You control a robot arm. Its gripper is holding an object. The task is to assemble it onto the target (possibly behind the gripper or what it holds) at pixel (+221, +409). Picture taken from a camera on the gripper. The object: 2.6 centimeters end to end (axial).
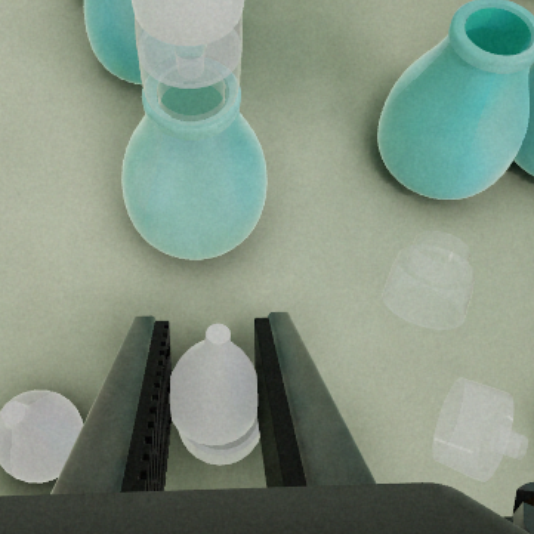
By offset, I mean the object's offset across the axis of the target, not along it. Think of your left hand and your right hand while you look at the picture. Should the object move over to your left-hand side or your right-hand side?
It should move over to the right-hand side.
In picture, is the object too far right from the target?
No
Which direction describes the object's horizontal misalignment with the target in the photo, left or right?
Left
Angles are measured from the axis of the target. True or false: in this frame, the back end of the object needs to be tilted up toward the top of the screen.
False
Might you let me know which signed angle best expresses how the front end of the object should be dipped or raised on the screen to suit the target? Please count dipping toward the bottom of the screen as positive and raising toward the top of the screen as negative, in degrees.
-15°
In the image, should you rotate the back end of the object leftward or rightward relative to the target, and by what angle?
Leftward, 2°
